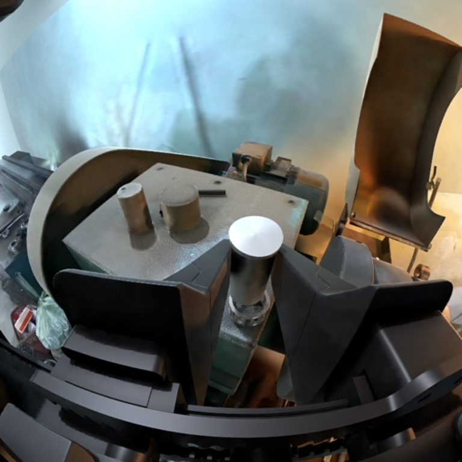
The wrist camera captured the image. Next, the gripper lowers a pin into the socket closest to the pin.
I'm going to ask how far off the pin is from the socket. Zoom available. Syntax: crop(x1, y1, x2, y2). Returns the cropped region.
crop(170, 190, 330, 350)
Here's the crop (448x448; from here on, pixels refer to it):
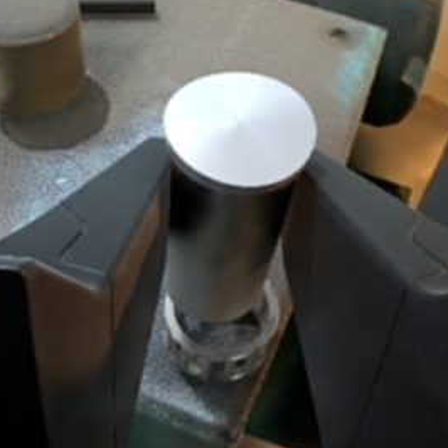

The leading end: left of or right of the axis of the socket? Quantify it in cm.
0.25 cm left

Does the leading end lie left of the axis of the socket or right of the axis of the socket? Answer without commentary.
left

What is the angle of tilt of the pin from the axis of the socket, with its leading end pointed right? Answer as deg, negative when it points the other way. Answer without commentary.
-1.4

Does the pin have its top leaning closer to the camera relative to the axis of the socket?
yes
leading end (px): [213, 278]
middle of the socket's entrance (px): [221, 306]
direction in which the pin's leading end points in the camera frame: [-0.03, 0.68, 0.73]
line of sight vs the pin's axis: 28.8°
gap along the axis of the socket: 1.09 cm
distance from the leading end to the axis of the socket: 0.25 cm
